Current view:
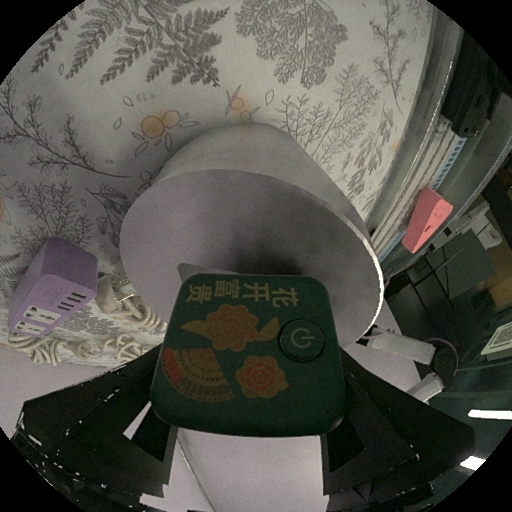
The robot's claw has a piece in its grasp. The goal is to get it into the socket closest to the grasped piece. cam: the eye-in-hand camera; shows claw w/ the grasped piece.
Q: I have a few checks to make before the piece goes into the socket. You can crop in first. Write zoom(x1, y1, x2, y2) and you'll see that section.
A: zoom(110, 160, 420, 470)
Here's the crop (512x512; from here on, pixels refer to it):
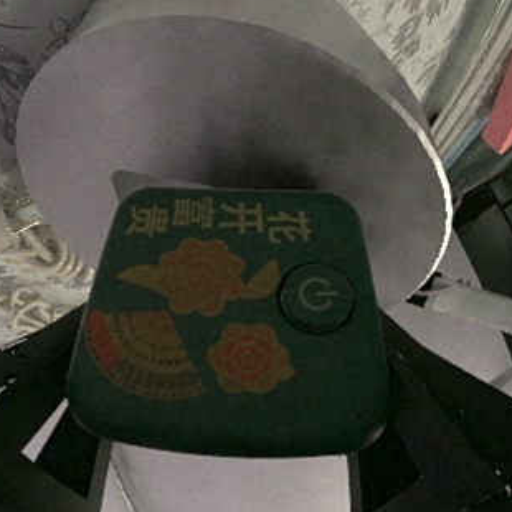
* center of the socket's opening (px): [209, 247]
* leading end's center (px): [239, 247]
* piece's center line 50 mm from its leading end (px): [229, 423]
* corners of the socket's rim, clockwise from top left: [107, 167], [313, 202], [287, 302], [145, 272]
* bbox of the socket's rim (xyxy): [107, 167, 313, 302]
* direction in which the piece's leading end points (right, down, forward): [0.04, -0.68, 0.73]
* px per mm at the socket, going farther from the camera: 1.6
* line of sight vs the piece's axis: 57.6°
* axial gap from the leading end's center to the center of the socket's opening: 4.8 mm
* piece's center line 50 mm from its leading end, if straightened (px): [191, 416]
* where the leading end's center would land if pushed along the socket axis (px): [242, 234]

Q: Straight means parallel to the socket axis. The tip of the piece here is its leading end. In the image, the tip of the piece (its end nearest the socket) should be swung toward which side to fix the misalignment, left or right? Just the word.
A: right

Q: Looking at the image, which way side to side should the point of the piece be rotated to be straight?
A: Right

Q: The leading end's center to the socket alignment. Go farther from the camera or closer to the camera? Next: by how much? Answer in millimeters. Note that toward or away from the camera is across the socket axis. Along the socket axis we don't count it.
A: farther, 12.7 mm

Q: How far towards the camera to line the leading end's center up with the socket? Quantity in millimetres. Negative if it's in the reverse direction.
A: -12.7

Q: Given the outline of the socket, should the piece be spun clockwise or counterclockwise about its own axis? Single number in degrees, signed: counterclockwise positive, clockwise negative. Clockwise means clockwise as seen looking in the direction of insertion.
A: -0.6

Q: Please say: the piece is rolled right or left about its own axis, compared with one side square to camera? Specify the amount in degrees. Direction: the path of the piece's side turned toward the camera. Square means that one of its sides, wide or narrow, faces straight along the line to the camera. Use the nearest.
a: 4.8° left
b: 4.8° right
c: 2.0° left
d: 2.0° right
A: c
